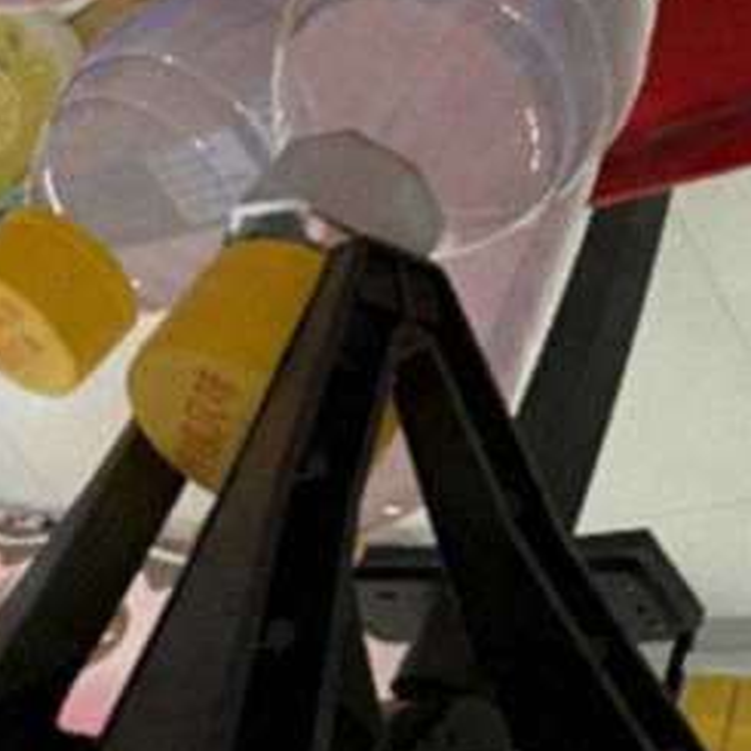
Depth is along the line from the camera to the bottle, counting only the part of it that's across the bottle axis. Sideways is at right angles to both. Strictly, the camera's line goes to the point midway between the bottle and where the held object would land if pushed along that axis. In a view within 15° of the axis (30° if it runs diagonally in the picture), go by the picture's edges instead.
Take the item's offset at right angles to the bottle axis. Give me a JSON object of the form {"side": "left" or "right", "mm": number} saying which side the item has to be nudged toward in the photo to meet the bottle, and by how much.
{"side": "left", "mm": 4.3}
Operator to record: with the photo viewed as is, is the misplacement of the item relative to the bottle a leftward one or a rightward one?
Rightward
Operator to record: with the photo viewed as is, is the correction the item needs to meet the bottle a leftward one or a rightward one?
Leftward
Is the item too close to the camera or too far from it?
Too far
